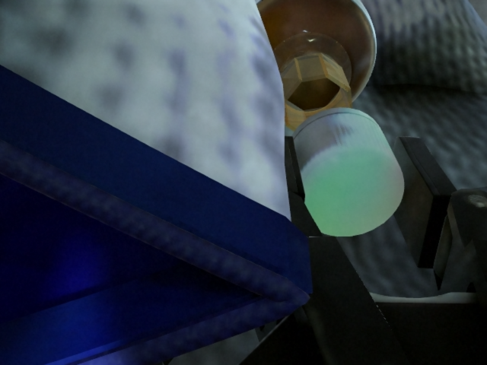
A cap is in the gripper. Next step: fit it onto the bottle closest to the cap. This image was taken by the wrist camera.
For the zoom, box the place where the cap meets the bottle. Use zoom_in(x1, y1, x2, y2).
zoom_in(200, 20, 430, 250)
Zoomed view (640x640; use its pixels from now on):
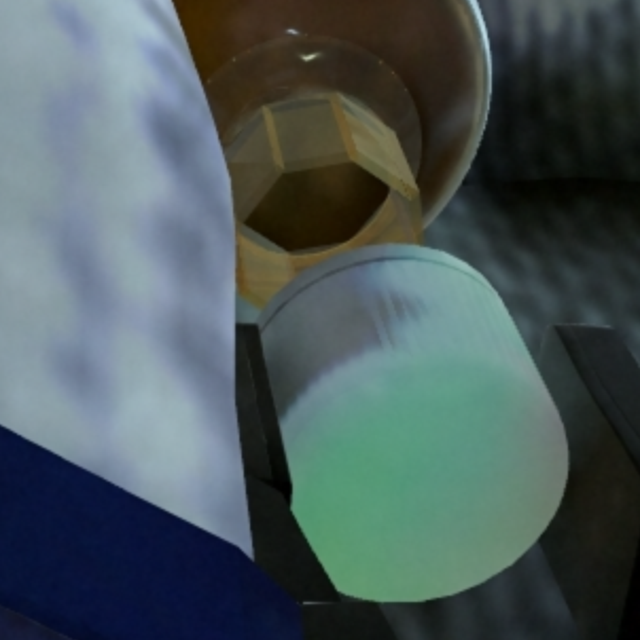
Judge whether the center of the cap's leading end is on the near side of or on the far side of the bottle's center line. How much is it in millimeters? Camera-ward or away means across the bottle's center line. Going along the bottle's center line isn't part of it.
Far side, 2.2 mm
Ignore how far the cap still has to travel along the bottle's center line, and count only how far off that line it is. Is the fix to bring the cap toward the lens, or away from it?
Toward the lens, 2.2 mm.
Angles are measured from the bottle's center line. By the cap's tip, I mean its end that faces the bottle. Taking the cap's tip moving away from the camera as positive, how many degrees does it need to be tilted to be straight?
4°
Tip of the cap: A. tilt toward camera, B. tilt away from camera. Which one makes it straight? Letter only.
B
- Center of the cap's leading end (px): [375, 365]
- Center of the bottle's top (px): [327, 245]
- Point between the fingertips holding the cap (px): [386, 404]
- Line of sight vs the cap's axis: 33°
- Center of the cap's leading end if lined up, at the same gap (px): [354, 353]
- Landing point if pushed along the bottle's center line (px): [345, 256]
